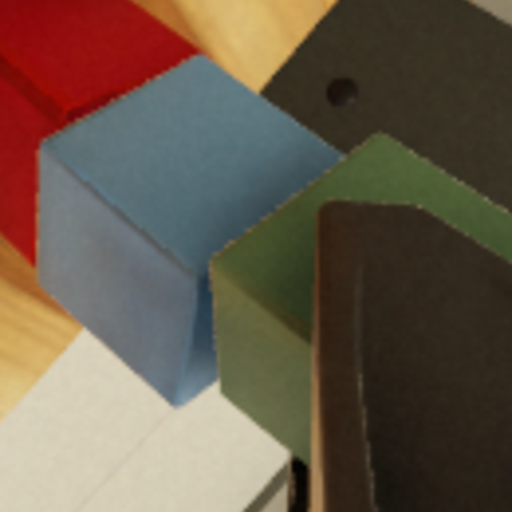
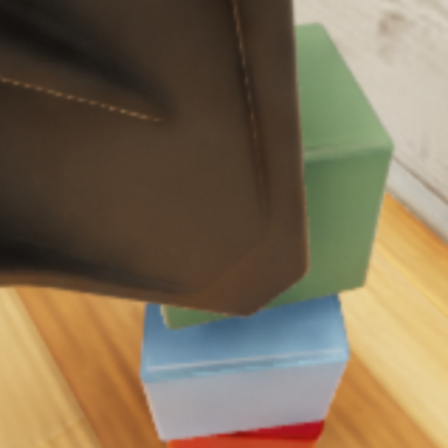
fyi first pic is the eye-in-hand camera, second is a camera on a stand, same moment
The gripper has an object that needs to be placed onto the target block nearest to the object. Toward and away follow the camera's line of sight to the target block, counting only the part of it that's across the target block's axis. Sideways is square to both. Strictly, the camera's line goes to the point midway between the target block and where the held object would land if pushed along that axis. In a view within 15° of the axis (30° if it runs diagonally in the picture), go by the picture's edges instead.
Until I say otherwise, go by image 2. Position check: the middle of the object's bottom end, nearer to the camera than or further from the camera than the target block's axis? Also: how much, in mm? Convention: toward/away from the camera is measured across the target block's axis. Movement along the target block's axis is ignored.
6.3 mm further
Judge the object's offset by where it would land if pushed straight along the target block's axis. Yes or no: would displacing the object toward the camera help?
Yes
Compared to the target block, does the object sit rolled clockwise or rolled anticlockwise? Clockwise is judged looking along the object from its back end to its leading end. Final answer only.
Anticlockwise
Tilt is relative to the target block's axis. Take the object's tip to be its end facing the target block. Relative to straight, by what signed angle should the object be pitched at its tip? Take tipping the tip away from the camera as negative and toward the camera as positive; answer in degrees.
-4°
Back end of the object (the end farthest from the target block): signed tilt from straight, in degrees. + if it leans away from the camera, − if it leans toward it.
4°
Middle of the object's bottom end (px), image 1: (295, 264)
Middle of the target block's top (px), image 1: (268, 292)
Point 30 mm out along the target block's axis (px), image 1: (454, 432)
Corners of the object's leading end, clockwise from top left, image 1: (204, 256), (379, 125), (367, 270), (215, 393)
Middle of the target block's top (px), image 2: (243, 274)
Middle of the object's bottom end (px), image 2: (252, 233)
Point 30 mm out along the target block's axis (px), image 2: (249, 136)
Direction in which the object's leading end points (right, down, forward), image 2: [-0.06, 0.74, 0.67]
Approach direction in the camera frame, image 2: [-0.12, 0.68, 0.72]
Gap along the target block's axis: 1.9 mm
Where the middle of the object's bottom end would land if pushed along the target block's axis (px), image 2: (251, 240)
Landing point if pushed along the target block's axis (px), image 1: (284, 256)
